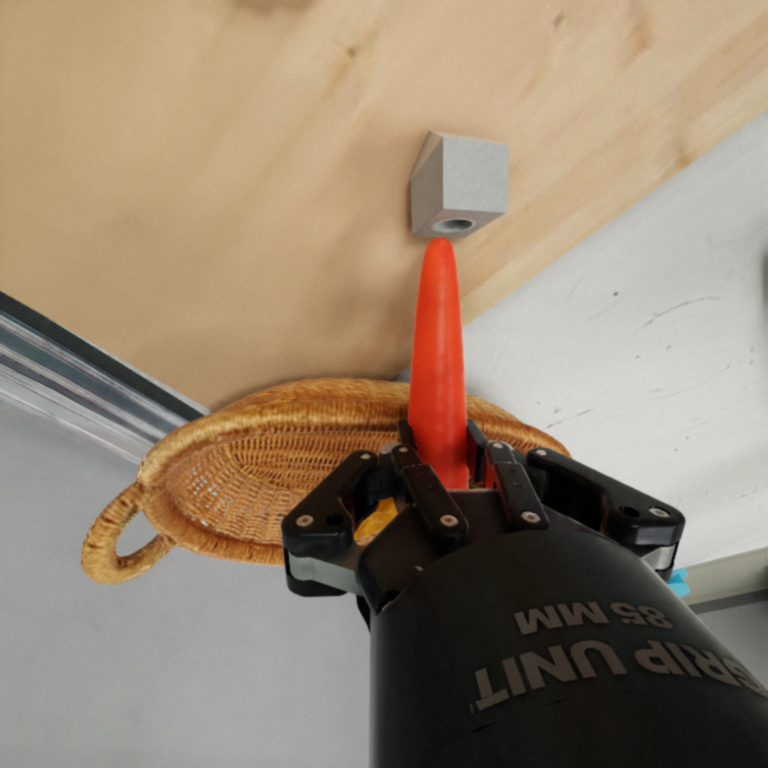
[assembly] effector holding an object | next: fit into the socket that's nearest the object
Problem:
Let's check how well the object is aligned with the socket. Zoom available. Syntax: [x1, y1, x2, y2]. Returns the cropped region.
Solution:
[370, 190, 540, 360]
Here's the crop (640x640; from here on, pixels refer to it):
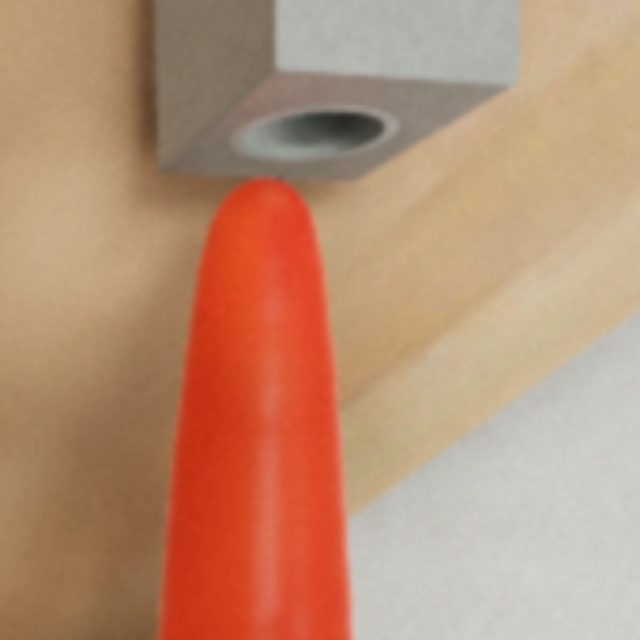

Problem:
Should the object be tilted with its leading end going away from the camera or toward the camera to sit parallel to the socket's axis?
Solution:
Away

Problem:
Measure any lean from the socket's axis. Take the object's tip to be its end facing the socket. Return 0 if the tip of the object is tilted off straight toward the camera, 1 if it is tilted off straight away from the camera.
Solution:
0

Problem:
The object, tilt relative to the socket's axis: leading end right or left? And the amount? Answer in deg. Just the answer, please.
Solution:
0 degrees

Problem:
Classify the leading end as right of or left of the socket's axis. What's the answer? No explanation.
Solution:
Left

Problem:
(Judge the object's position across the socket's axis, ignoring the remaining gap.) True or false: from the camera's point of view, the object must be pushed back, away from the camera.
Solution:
True

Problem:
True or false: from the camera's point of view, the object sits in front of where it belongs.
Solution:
True

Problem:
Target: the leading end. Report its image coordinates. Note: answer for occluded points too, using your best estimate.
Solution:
[260, 178]

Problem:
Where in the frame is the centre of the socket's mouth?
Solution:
[313, 135]

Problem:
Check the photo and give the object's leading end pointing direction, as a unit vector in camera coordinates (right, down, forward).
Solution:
[-0.05, -0.96, -0.26]

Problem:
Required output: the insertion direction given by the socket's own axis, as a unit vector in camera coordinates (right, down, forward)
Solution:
[-0.03, -0.99, -0.14]

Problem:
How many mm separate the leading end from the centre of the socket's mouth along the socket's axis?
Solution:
5.8 mm

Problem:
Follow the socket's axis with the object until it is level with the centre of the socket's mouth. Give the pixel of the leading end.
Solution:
[260, 133]
